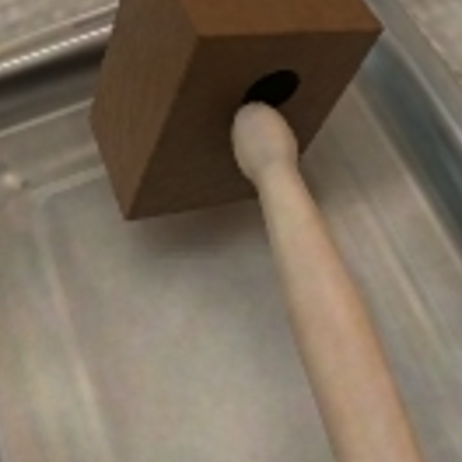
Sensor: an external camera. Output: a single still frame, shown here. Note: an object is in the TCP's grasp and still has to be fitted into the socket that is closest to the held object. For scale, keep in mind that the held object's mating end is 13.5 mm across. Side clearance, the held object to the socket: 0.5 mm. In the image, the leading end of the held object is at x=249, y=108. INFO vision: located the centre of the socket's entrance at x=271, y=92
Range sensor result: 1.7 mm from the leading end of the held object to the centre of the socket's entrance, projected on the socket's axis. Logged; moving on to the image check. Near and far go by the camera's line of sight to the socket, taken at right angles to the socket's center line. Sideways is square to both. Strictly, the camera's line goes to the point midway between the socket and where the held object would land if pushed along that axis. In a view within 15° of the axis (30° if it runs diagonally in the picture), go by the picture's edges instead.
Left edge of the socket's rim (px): x=243, y=107
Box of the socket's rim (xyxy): [242, 69, 299, 112]
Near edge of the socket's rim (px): x=263, y=76
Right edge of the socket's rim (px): x=299, y=76
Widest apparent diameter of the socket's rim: 63 px
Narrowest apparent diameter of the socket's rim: 33 px
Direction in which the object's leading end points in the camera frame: [-0.26, -0.79, 0.56]
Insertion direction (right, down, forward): [-0.35, -0.74, 0.57]
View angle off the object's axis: 59 degrees
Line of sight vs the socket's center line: 58 degrees
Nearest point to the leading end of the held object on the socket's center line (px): x=274, y=97
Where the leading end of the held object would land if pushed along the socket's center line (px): x=246, y=102
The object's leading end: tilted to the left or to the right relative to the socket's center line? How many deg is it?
6 degrees right
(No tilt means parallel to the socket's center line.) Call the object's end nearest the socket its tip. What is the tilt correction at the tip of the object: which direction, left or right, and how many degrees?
Left, 6°
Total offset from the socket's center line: 6 mm
